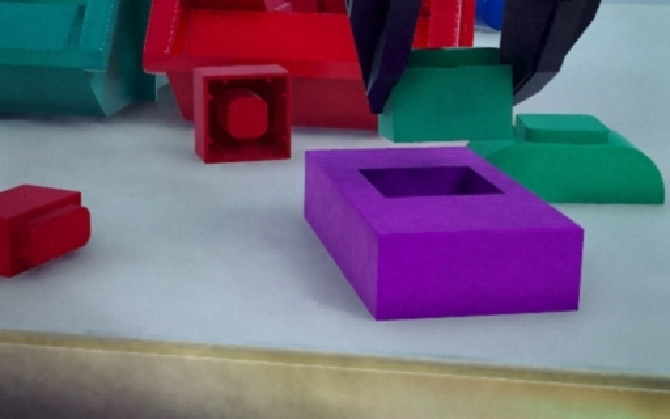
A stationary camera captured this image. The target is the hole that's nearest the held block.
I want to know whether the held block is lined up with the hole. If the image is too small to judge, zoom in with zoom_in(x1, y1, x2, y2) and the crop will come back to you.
zoom_in(340, 0, 640, 300)
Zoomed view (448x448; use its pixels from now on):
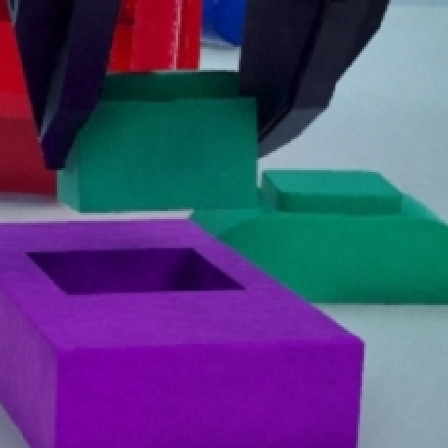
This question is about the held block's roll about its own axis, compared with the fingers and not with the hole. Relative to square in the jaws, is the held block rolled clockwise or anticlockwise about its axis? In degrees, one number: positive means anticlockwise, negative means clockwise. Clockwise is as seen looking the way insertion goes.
-6
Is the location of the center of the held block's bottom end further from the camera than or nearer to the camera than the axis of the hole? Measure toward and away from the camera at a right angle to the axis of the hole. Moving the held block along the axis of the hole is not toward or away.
further
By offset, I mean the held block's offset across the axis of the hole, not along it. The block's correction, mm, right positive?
-3.3 mm
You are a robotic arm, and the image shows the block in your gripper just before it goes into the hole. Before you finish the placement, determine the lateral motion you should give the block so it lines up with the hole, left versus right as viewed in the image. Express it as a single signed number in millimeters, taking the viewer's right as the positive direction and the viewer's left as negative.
-3.3 mm
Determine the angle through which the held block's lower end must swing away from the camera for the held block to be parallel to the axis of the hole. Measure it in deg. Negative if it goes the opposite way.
+7
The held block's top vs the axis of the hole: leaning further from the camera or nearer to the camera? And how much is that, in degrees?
7° further
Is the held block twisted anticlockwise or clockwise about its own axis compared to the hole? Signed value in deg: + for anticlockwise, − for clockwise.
-6
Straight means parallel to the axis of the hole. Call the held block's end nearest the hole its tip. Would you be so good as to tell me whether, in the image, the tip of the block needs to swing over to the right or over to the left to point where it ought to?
It needs to swing 3° over to the left.
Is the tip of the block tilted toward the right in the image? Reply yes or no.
yes
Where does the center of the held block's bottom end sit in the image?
(153, 204)
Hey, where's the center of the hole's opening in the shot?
(132, 270)
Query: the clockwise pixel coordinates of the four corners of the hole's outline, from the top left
(24, 252), (191, 247), (247, 289), (66, 295)
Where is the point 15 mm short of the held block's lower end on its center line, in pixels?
(152, 119)
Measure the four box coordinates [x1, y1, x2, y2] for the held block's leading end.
[56, 194, 258, 214]
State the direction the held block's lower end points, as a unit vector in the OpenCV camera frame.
[0.03, 0.99, 0.14]
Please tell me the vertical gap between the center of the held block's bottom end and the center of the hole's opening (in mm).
10.9
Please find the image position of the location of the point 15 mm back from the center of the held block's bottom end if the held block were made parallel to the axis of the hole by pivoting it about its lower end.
(157, 120)
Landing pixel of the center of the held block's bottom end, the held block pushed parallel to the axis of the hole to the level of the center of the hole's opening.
(150, 263)
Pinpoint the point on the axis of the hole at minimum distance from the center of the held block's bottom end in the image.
(134, 210)
